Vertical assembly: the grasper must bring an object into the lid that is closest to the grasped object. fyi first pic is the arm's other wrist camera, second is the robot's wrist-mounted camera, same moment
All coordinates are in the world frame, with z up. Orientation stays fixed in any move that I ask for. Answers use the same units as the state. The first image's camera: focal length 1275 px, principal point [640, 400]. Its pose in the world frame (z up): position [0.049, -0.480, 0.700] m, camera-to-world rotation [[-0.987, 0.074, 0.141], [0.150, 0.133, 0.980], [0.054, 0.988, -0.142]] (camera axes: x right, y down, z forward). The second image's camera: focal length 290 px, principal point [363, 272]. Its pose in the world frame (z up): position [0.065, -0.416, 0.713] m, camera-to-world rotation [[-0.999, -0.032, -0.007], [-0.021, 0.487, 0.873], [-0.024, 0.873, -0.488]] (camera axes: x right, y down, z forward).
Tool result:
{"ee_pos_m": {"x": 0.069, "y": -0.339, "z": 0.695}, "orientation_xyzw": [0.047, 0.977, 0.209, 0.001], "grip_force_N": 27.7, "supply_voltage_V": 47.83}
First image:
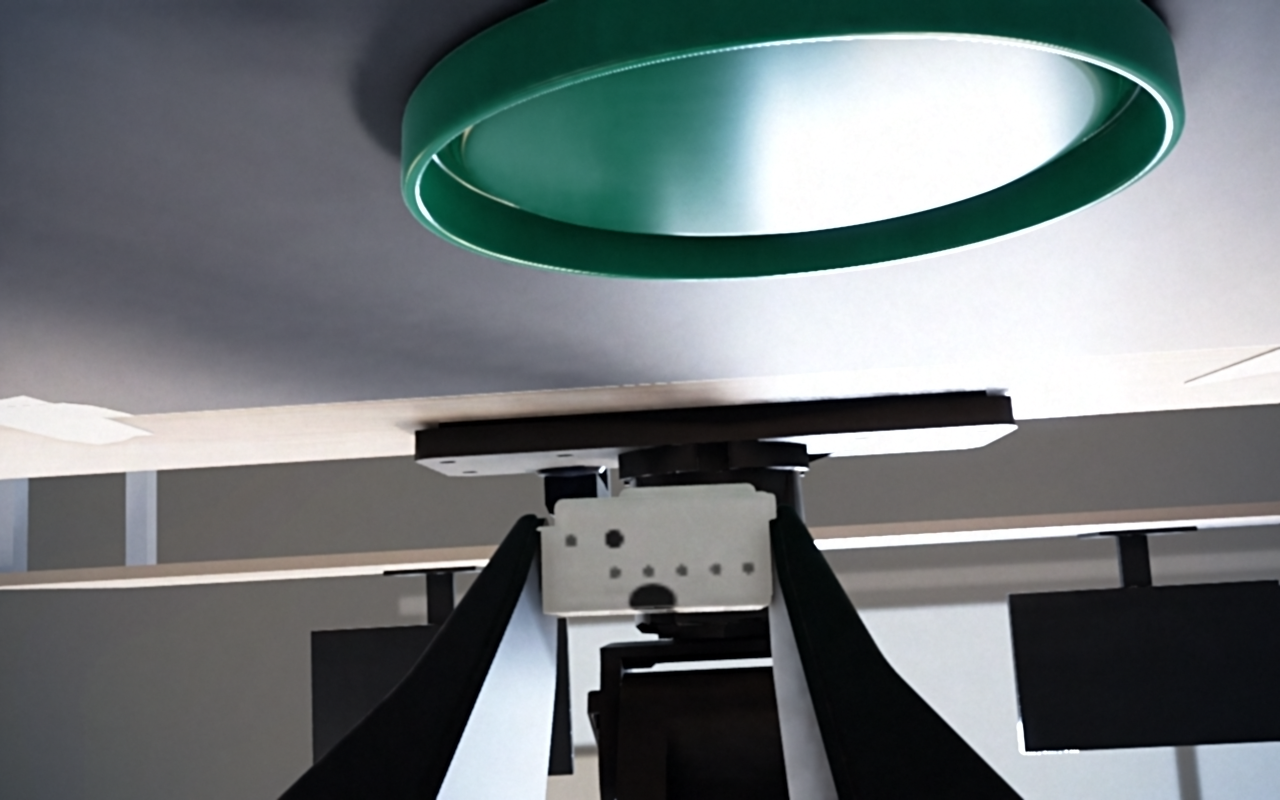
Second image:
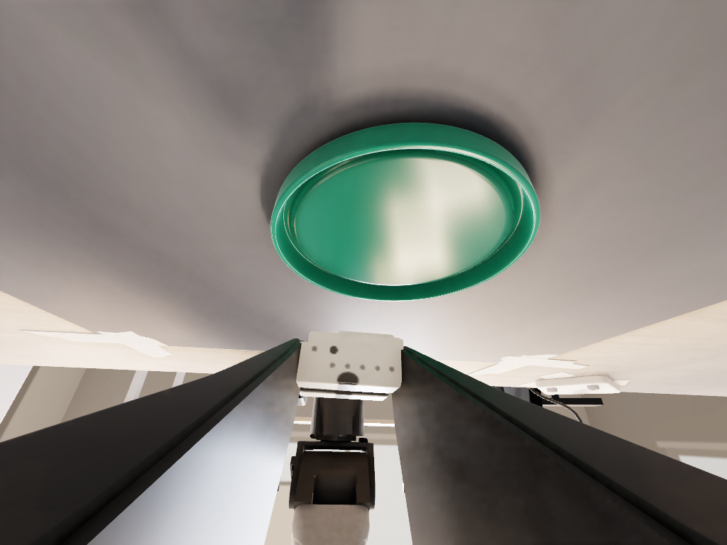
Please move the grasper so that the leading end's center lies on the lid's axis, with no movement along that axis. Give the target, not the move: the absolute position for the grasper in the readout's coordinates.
{"x": 0.054, "y": -0.330, "z": 0.695}
